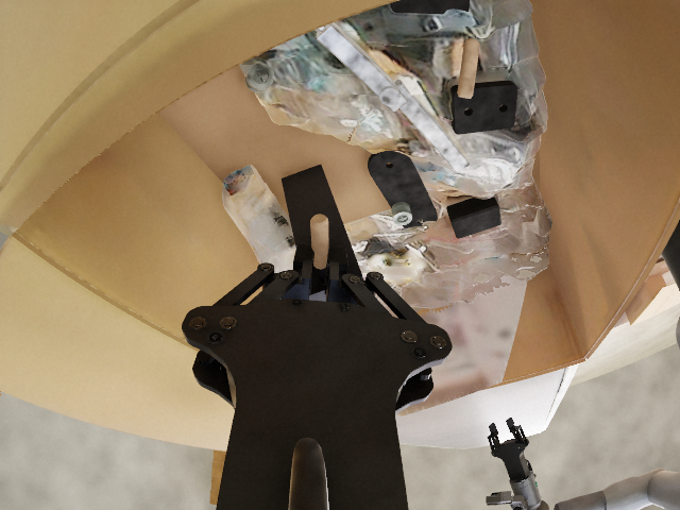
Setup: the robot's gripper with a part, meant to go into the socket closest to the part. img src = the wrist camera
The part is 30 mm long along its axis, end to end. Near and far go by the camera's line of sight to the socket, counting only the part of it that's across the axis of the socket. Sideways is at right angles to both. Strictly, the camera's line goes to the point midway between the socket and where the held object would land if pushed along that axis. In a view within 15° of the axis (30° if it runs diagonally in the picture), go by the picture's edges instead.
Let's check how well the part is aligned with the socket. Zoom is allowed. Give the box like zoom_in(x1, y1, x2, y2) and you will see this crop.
zoom_in(250, 220, 360, 330)
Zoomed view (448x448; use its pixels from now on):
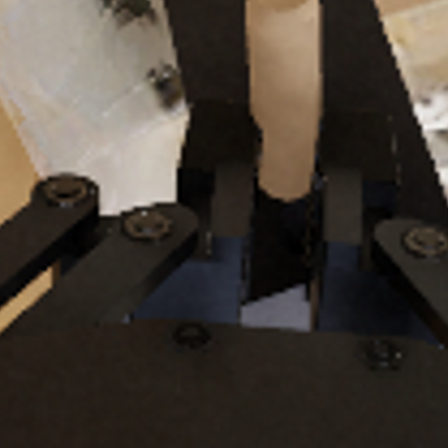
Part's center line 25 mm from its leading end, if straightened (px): (225, 52)
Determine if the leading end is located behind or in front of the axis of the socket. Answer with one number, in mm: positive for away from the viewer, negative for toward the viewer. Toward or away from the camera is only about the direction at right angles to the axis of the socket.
0.5
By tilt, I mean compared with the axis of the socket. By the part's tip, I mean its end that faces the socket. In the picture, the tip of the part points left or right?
left
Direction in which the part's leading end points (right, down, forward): [-0.02, 0.69, 0.72]
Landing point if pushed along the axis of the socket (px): (307, 221)
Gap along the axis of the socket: 9.0 mm
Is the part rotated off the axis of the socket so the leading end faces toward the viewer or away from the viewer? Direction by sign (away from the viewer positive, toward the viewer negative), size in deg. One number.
-1.0
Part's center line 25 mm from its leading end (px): (283, 28)
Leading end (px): (288, 181)
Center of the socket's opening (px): (307, 224)
